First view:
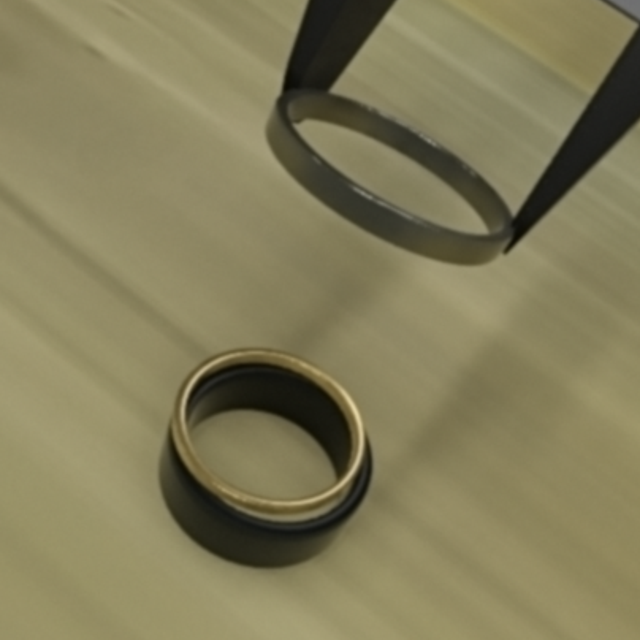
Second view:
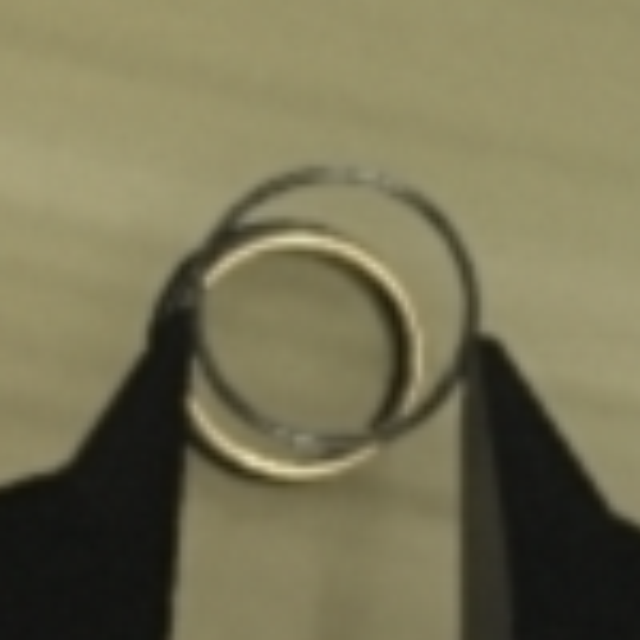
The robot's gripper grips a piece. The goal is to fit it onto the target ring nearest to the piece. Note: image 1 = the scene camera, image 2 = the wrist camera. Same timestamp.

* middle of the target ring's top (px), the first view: (274, 421)
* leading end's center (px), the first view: (386, 186)
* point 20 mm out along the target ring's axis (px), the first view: (333, 292)
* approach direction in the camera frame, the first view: [-0.34, 0.62, 0.71]
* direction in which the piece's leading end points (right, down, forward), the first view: [-0.45, 0.72, 0.53]
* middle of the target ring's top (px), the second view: (300, 354)
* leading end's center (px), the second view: (332, 307)
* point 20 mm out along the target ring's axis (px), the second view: (321, 324)
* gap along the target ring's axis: 32.0 mm
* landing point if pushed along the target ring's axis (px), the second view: (297, 357)
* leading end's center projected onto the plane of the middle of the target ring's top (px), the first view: (277, 420)

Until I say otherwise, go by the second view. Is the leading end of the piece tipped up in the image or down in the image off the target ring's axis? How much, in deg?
up, 13°

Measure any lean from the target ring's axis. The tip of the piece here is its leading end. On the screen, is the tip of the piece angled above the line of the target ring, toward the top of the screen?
Yes

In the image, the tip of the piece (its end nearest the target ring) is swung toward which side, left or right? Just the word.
right

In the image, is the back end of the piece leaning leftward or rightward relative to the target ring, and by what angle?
Leftward, 2°

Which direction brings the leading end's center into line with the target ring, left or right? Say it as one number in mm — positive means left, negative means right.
-0.3

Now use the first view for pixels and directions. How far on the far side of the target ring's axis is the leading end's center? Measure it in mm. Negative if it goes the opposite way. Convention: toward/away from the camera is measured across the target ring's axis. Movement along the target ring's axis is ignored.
0.3
